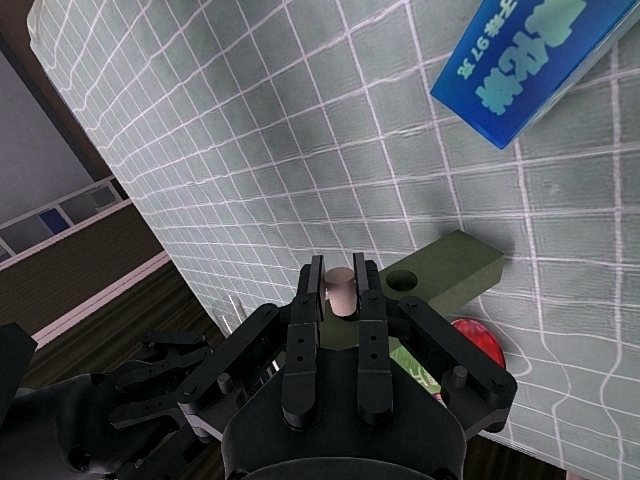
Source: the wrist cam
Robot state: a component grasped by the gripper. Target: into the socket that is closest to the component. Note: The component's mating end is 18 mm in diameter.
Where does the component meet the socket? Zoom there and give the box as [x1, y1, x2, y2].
[280, 270, 380, 370]
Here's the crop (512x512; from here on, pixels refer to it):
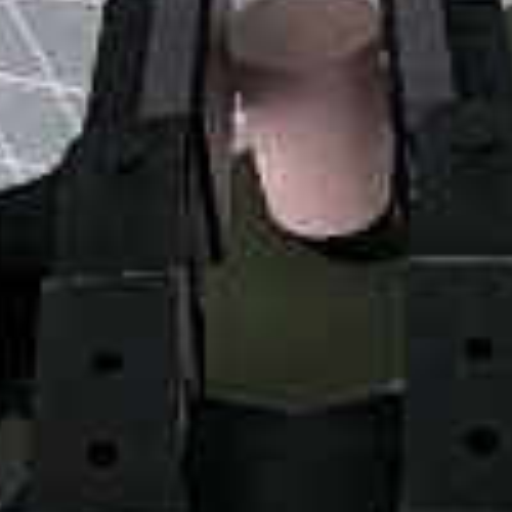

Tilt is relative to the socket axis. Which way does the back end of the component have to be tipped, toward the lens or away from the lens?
Toward the lens

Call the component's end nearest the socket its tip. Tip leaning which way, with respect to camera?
Toward the camera.

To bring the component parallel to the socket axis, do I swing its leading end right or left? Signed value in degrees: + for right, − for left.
0

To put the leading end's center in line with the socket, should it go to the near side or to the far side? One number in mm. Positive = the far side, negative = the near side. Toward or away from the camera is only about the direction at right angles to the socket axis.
3

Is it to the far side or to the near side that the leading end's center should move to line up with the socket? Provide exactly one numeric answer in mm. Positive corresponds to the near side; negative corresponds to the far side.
-3

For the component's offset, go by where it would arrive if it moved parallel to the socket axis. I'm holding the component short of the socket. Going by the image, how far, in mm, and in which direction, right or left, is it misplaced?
5 mm, left

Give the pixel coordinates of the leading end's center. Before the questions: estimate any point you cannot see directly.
(329, 198)

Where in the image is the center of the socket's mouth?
(366, 197)

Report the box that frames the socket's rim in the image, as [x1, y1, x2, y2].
[282, 135, 451, 264]

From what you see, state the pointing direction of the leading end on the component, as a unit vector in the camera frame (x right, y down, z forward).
[0.16, 0.89, 0.44]

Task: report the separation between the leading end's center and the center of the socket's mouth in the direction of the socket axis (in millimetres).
4 mm

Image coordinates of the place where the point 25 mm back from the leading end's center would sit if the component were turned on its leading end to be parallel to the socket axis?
(306, 57)

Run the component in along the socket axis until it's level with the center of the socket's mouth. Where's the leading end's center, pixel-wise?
(333, 219)

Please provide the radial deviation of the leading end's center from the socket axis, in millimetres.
6 mm
